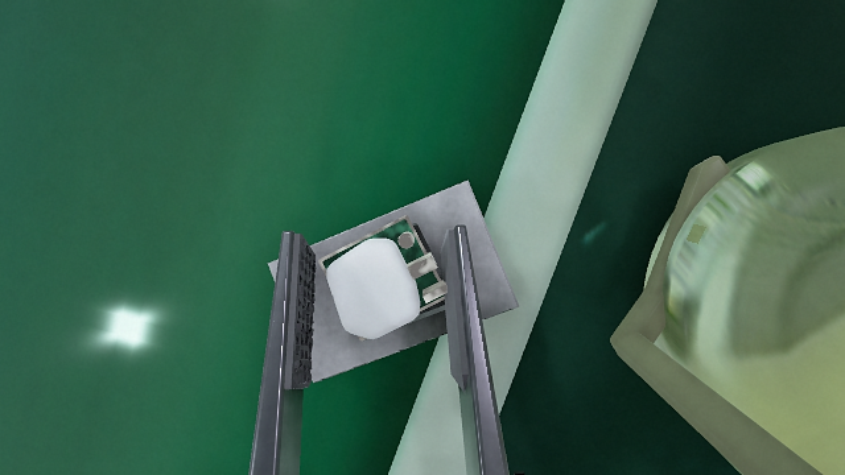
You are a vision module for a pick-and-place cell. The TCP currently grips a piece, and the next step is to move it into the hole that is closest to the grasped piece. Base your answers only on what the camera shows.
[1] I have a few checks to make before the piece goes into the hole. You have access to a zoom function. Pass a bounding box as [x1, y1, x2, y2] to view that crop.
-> [260, 130, 510, 380]
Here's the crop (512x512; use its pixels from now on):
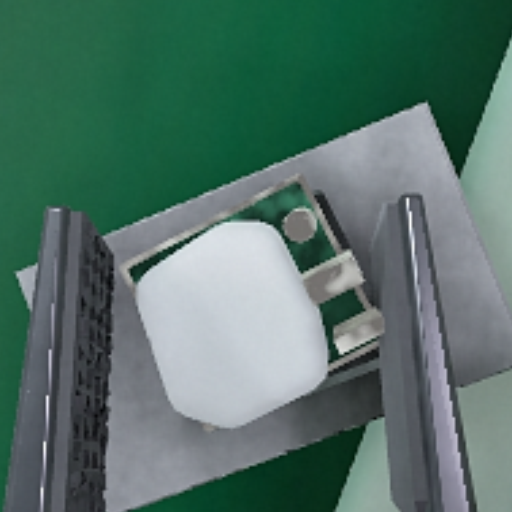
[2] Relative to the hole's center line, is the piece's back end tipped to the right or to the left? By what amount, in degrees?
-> 6.4 degrees right
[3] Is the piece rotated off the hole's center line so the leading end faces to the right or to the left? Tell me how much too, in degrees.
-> 6.4 degrees left
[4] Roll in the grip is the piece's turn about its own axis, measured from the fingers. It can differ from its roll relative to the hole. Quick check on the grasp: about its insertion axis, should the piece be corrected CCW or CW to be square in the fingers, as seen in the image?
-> CW
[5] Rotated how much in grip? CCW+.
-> +25.4°
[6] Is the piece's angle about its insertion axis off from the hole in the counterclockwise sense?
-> Yes.
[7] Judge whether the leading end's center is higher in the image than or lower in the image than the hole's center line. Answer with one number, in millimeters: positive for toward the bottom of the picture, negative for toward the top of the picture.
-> -2.9
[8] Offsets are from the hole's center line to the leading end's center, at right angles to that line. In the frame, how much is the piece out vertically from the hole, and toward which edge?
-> 2.9 mm, toward the top edge
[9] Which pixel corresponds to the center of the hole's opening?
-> [267, 310]
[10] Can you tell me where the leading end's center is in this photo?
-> [257, 300]
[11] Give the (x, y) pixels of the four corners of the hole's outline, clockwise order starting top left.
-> [141, 261], [328, 184], [398, 360], [207, 433]
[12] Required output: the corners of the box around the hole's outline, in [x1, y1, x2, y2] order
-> [141, 184, 398, 433]
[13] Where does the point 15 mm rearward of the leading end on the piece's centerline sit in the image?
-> [249, 314]
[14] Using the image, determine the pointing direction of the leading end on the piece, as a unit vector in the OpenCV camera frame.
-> [0.00, -0.05, 1.00]
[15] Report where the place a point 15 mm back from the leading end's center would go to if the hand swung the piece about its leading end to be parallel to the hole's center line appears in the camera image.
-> [240, 309]
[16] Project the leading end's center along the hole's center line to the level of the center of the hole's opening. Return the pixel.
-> [266, 296]
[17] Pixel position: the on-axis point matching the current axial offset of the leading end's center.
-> [258, 315]
